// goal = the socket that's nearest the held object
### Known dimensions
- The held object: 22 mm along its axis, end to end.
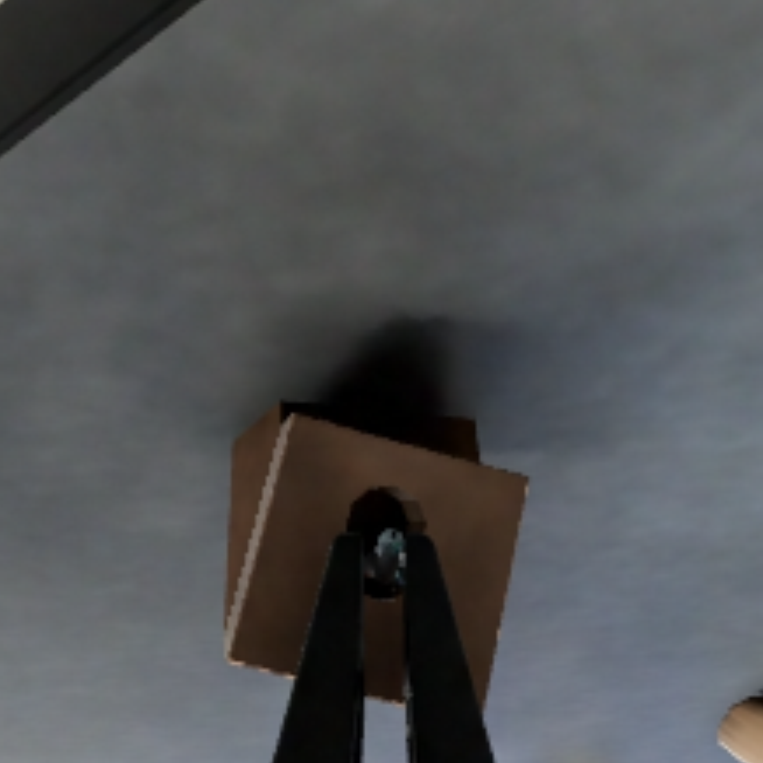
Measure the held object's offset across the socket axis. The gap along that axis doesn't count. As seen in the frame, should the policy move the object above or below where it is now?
Above
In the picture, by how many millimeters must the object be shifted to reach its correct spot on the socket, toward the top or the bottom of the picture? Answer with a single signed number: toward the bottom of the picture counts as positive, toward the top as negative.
-6.3 mm
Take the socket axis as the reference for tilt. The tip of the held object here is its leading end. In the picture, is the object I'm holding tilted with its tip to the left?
No
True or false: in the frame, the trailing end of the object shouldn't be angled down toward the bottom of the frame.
False
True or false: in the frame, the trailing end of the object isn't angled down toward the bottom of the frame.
True
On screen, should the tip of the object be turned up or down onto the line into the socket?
up
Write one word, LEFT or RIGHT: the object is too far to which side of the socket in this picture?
LEFT
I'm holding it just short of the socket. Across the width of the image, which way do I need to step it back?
To the right.
